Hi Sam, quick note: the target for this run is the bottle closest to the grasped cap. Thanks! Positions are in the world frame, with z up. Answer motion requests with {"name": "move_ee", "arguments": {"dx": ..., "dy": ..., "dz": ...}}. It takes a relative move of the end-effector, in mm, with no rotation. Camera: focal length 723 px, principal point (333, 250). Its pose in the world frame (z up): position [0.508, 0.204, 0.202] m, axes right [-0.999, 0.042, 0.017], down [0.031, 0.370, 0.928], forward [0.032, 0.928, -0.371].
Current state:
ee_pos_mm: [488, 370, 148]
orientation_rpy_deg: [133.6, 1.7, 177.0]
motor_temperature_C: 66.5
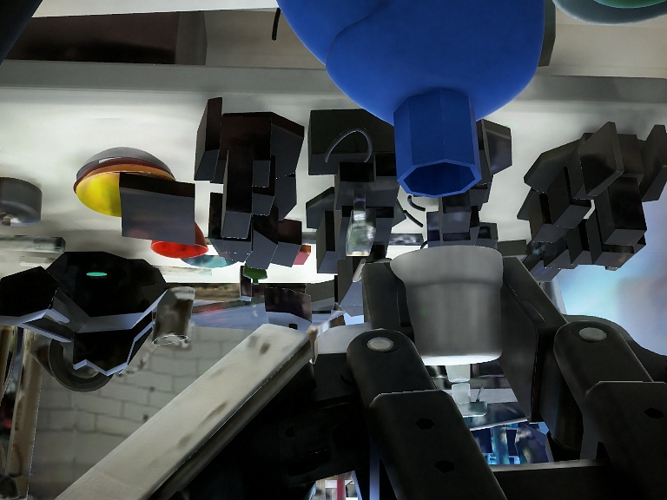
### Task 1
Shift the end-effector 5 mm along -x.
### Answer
{"name": "move_ee", "arguments": {"dx": -5, "dy": 0, "dz": 0}}

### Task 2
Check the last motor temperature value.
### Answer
66.5 C

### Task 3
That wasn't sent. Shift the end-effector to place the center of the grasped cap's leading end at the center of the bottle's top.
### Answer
{"name": "move_ee", "arguments": {"dx": 0, "dy": 0, "dz": -21}}
